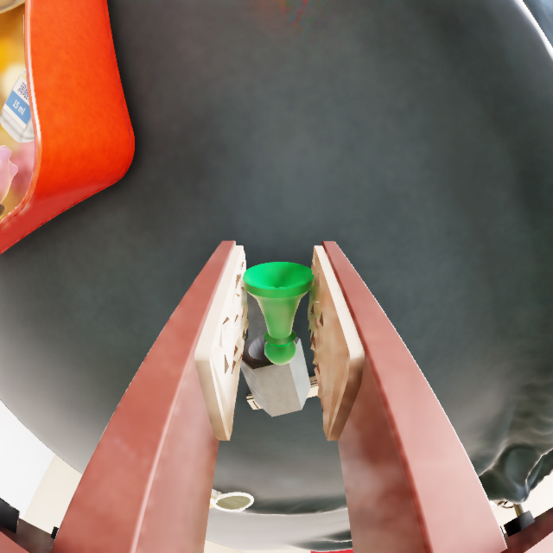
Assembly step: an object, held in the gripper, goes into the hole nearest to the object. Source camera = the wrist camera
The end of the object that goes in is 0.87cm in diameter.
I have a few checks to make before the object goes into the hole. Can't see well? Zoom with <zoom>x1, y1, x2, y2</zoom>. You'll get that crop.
<zoom>160, 240, 340, 420</zoom>
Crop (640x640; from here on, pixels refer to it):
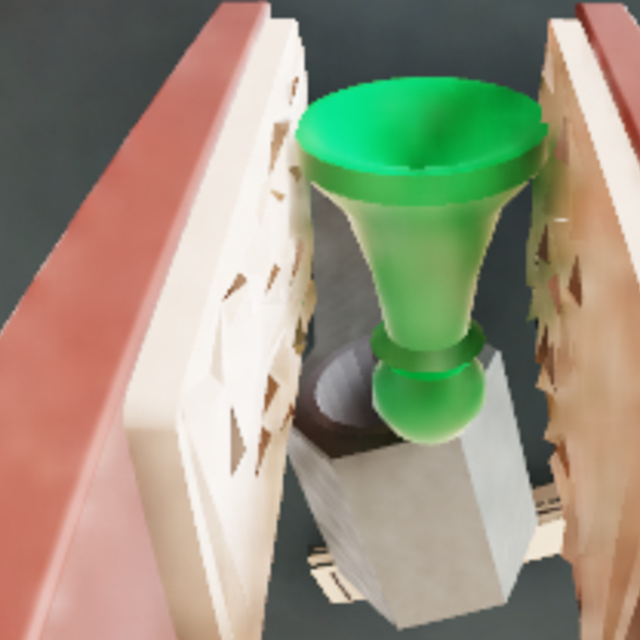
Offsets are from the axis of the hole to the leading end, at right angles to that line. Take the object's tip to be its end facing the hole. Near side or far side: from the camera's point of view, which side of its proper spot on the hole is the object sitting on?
Near side
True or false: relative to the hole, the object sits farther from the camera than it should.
False
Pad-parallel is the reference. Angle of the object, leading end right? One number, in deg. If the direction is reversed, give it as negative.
+2
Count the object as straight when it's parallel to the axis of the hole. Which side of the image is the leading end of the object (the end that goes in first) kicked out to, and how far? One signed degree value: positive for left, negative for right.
11°
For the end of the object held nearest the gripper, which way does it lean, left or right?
right
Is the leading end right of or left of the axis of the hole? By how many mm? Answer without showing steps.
right, 3 mm
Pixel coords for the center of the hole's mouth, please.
(383, 379)
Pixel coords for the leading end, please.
(430, 428)
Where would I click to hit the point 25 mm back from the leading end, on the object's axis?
(421, 138)
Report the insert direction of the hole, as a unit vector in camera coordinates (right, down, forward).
[0.22, 0.89, 0.40]
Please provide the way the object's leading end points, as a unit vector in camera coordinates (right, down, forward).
[0.03, 0.92, 0.39]
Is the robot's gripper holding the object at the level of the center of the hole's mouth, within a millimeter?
yes
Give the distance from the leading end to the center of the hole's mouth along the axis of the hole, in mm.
0 mm
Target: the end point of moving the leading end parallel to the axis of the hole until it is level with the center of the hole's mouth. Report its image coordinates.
(430, 428)
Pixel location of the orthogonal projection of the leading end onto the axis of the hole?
(383, 378)
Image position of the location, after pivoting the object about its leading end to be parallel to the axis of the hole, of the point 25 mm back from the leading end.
(350, 150)
